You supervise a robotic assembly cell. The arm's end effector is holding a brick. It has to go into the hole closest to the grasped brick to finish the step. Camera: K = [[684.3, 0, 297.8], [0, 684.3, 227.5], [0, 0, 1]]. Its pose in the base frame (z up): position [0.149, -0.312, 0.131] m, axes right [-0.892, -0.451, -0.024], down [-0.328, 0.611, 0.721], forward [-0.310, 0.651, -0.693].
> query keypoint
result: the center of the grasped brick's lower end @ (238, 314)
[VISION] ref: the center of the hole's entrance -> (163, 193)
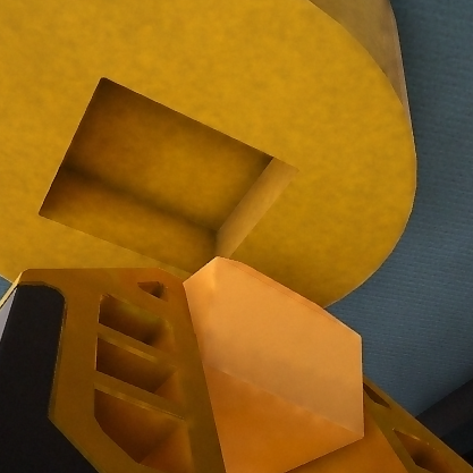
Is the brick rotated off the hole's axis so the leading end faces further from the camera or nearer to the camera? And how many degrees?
nearer, 1°

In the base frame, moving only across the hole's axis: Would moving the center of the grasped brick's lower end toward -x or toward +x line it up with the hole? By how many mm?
+x, 20.0 mm

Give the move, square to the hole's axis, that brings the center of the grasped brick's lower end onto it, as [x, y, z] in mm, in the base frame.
[20.0, -7.6, 0.0]

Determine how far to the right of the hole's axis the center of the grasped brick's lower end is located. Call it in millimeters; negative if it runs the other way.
17.4

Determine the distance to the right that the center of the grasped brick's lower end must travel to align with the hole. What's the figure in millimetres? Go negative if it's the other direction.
-17.4

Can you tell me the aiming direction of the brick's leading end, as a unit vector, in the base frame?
[0.00, -0.03, -1.00]

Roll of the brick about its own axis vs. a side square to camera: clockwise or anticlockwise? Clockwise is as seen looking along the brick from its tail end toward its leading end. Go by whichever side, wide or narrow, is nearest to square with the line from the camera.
clockwise

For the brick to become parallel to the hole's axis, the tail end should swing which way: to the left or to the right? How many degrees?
right, 1°

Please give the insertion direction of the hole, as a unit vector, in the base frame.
[0.00, 0.00, -1.00]

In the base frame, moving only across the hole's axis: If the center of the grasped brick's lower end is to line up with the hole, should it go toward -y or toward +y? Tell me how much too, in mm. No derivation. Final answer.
-y, 7.6 mm

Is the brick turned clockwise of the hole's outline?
Yes.

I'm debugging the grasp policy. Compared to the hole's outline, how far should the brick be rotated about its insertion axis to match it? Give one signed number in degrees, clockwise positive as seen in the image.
-10°

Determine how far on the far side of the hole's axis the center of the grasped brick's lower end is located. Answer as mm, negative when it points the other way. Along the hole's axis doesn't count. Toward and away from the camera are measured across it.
12.5

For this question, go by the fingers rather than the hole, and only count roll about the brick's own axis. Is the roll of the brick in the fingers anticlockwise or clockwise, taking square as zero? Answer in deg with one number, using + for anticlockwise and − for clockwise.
-3
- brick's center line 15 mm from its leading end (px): (230, 386)
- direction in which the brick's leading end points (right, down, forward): [0.04, -0.74, 0.68]
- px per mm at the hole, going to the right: 5.4

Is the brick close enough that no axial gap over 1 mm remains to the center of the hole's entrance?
no
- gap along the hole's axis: 16.0 mm
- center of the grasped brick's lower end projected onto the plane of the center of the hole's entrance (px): (245, 251)
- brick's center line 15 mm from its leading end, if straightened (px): (231, 385)
